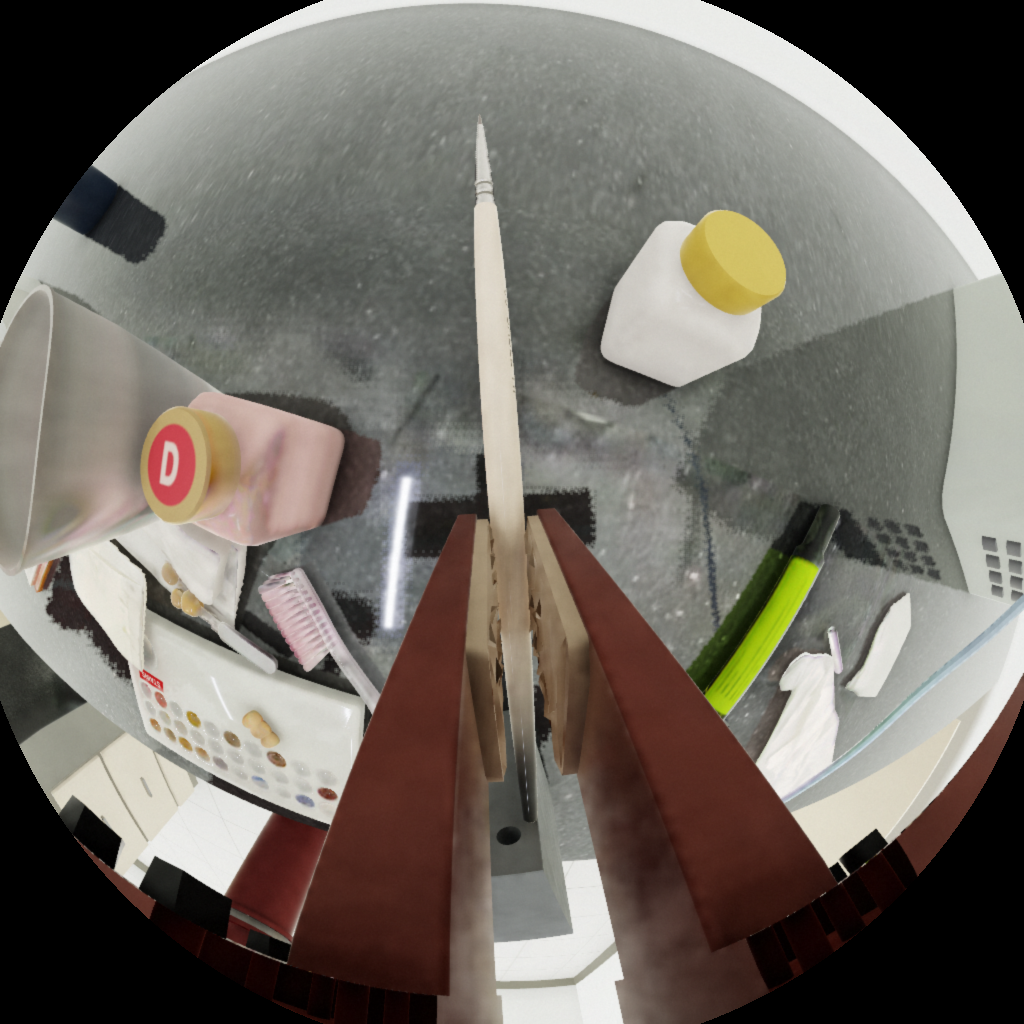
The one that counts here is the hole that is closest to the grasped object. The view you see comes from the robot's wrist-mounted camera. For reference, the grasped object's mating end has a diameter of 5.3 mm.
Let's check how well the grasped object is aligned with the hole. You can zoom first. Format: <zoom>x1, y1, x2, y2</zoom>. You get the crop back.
<zoom>480, 740, 600, 860</zoom>
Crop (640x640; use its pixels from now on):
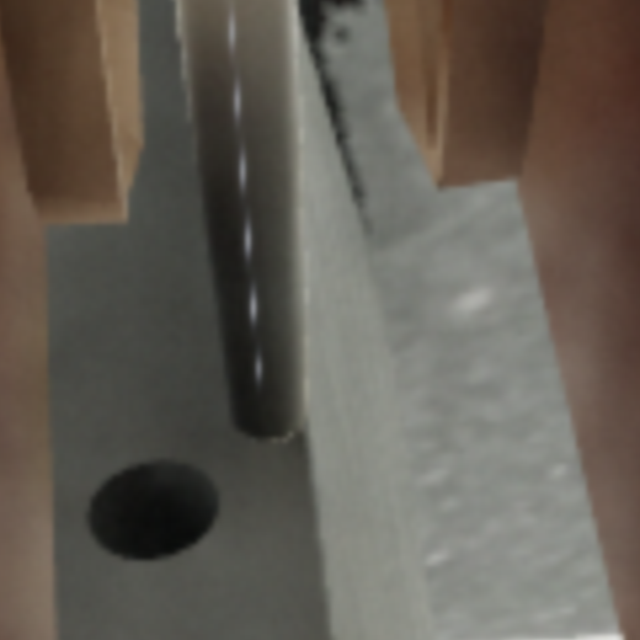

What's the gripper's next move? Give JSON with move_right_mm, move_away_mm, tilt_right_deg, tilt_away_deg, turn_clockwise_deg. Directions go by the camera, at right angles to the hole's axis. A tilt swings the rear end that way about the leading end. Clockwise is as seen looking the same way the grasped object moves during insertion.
{"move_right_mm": -7.2, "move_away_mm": -1.1, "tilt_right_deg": -9, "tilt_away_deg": 3, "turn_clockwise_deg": 0}

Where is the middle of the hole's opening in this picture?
(153, 509)

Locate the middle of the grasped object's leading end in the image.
(270, 426)

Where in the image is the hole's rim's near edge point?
(171, 555)

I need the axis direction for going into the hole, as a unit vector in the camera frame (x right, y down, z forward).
[0.23, 0.97, 0.10]

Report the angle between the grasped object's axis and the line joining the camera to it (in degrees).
37.0°

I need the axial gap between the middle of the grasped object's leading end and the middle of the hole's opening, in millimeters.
2 mm

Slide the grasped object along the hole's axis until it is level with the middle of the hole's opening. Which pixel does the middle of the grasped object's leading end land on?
(279, 449)

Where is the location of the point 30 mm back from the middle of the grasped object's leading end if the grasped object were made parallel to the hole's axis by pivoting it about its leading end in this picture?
(126, 42)

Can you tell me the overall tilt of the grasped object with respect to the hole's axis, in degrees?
9.2°
